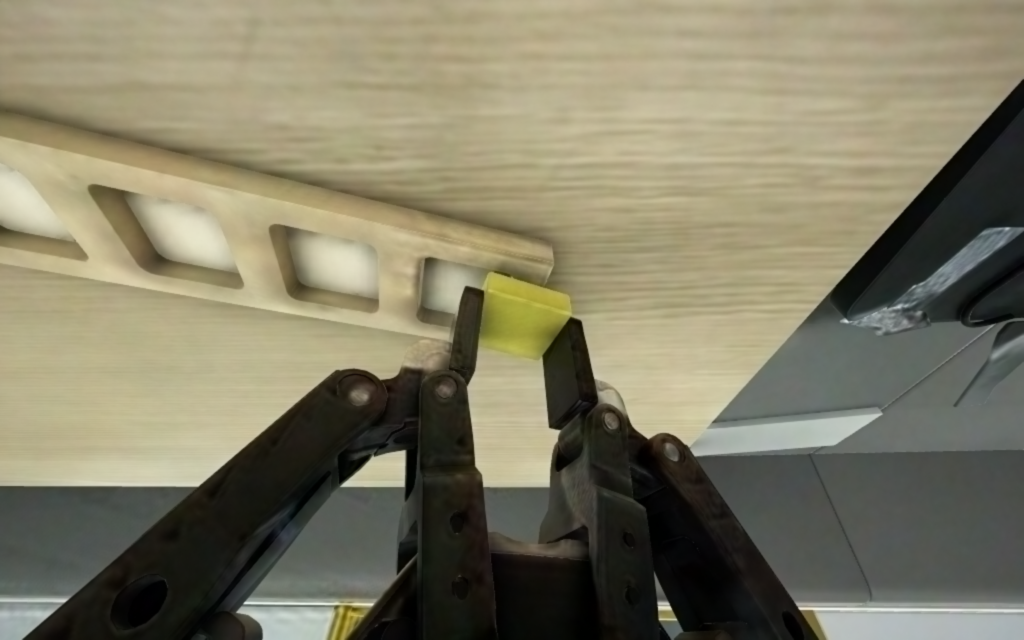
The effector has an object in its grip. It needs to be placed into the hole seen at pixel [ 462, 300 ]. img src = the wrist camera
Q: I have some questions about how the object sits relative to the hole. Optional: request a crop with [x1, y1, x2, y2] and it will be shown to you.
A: [320, 110, 710, 500]
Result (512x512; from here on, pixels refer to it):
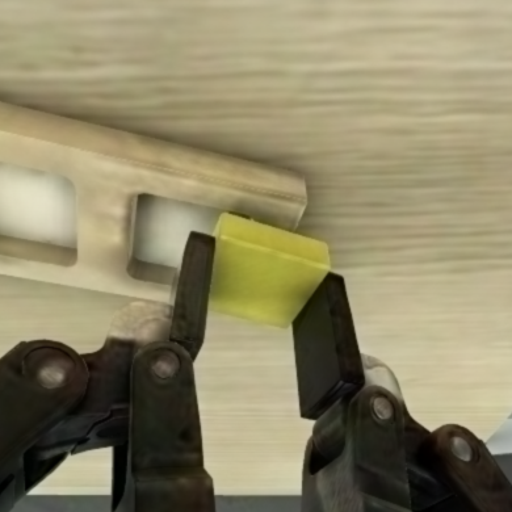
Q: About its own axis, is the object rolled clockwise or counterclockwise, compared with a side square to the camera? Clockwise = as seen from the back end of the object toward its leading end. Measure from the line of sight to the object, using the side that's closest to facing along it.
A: clockwise
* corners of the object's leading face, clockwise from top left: (222, 209), (328, 241), (285, 304), (192, 280)
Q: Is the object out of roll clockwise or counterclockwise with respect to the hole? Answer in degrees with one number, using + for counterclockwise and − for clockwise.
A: -6
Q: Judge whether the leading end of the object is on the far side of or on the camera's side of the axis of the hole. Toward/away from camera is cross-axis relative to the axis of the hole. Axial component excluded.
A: camera's side
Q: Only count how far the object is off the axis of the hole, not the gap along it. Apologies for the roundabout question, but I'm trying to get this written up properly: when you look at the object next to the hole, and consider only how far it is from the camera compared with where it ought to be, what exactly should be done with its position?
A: Move it farther from the camera
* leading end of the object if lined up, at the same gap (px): (185, 262)
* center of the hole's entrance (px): (187, 249)
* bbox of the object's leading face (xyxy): [192, 209, 328, 304]
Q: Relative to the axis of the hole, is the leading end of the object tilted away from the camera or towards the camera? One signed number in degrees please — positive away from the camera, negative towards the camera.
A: 0
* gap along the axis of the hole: 6 mm
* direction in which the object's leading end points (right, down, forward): [0.01, -0.72, 0.70]
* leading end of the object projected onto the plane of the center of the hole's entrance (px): (257, 249)
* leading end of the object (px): (257, 262)
